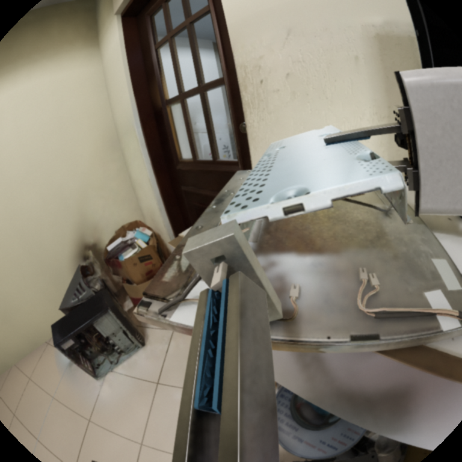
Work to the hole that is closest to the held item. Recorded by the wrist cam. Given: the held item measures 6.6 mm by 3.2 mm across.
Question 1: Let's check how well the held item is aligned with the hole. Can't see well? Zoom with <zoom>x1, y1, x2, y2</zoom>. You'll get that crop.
<zoom>180, 220, 280, 320</zoom>
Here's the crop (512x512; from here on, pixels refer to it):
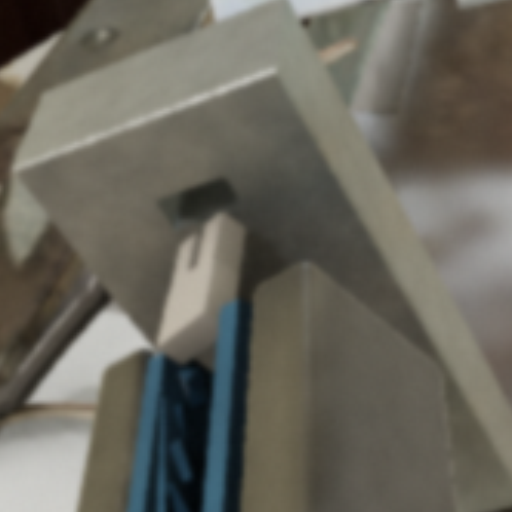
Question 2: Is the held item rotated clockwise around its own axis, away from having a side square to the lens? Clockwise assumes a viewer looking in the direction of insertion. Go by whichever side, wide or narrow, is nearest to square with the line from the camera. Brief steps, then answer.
Across its leading end, its midline runs from (199, 227) to (226, 246)
Square to the camera, that would run from (196, 233) to (229, 240)
So it's rolled about 31° clockwise
So: Yes
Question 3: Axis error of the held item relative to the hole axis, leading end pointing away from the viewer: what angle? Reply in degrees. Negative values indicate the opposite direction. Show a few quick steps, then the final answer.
If it were straight, the held item would be seen about 43° from end-on
It's seen about 42° from end-on
Its tail end leans 43 - 42 = 1° toward the viewer, so its leading end points away from the viewer
So: 1
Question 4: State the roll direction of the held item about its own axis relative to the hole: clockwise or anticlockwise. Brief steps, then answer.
Across its leading end, its midline runs from (199, 227) to (226, 246)
Matched to the hole, that would run from (204, 225) to (220, 249)
So it's rolled about 22° anticlockwise
So: Anticlockwise
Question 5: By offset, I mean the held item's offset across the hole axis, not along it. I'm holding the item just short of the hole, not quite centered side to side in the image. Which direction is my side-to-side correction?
Leftward.
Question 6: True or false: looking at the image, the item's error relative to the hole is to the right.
True
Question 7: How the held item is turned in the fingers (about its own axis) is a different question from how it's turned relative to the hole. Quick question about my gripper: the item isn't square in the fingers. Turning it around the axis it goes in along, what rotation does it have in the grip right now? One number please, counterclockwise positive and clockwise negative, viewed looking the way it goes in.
8°
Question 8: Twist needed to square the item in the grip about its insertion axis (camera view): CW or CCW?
CW
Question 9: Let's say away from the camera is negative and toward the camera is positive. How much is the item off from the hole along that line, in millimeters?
-1.9 mm
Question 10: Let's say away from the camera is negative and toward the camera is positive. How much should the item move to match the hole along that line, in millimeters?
+1.9 mm
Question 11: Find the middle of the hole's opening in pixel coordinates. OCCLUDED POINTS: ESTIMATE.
(199, 204)
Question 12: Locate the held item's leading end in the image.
(212, 237)
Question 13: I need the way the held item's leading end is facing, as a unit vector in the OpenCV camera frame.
[0.09, -0.53, 0.85]
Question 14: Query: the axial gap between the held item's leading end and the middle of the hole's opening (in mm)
2.1
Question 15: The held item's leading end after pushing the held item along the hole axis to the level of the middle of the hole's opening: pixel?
(215, 222)
